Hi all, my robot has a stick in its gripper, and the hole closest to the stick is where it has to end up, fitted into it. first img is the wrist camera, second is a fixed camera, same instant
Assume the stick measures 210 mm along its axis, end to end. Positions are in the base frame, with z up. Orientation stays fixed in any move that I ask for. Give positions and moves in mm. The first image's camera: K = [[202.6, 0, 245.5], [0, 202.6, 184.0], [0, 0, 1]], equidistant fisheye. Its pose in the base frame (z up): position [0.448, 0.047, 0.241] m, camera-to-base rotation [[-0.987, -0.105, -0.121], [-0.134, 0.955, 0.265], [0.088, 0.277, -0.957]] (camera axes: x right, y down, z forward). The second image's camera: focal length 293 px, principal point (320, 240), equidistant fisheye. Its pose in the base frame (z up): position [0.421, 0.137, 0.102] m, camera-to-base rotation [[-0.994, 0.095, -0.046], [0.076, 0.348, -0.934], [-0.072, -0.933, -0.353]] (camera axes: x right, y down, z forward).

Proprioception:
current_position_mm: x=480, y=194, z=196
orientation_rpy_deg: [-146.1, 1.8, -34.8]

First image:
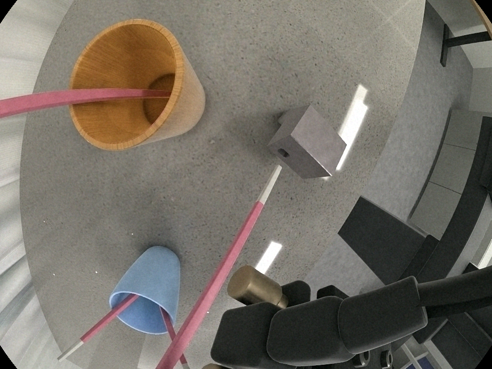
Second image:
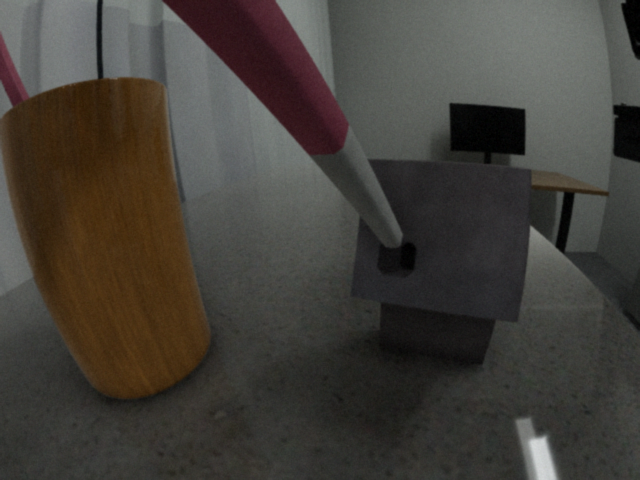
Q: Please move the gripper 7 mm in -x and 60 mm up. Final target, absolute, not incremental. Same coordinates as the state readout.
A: x=473, y=194, z=256
